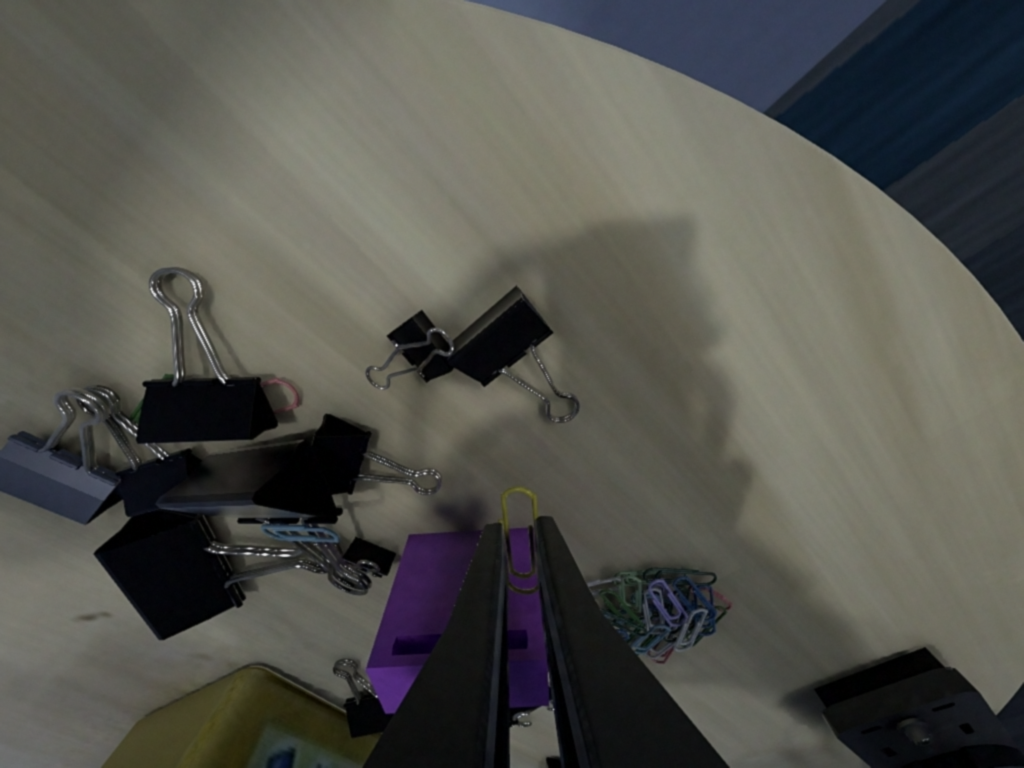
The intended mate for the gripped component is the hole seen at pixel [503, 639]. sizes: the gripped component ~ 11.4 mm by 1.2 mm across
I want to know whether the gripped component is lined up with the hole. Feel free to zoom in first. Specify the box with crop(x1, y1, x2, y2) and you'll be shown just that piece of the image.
crop(410, 490, 620, 700)
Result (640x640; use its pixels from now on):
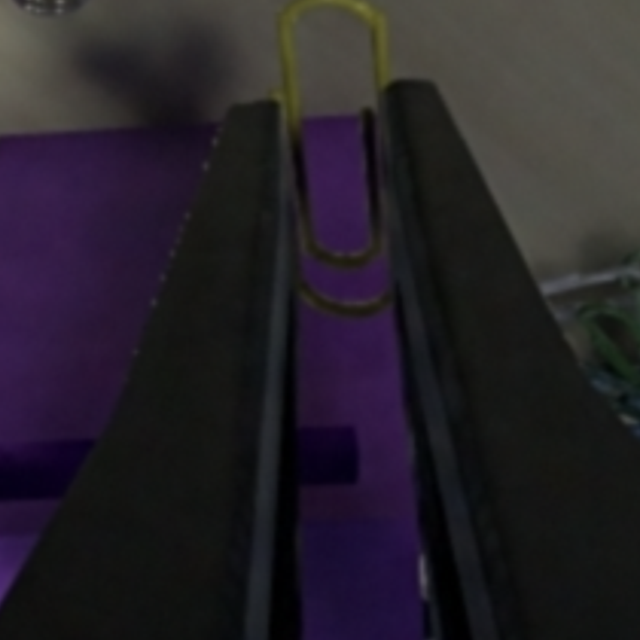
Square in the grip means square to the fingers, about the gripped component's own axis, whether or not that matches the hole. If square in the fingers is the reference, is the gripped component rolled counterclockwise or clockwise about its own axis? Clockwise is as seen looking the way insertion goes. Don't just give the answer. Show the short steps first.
Across its leading end, its midline runs from (312, 311) to (385, 318)
Square in the fingers, that would run from (311, 318) to (385, 311)
So it's rolled about 10° clockwise
Final answer: clockwise
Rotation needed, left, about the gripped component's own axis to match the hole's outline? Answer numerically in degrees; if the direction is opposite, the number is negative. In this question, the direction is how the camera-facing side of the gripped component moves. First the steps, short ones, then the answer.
Across its leading end, its midline runs from (312, 311) to (385, 318)
Matched to the hole, that would run from (311, 317) to (385, 312)
So it's rolled about 9° left
Final answer: -9
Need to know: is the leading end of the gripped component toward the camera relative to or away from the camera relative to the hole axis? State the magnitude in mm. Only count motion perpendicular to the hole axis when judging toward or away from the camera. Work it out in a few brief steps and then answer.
Leading end at (348, 315), hole at (284, 457)
Gap along the axis ≈ 12.4 mm
Pushed straight in, it lands at (354, 388)
Its miss has a component of 56.6 px away from the camera
Scale that way ≈ 10.23 px/mm
Offset = 56.6 / 10.23 = 5.5 mm
Final answer: away, 5.5 mm
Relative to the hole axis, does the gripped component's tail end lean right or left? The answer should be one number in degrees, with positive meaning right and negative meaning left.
0
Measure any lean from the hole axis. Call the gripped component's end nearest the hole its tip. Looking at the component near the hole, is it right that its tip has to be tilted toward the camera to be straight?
No
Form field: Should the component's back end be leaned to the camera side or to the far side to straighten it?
The back end should be leaned 3° to the camera side.
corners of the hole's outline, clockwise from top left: (210, 432), (359, 424), (361, 483), (206, 491)
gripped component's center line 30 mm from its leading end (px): (328, 89)
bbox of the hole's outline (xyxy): [206, 424, 361, 491]
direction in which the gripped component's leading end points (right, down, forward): [0.07, 0.92, 0.38]
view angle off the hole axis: 28°
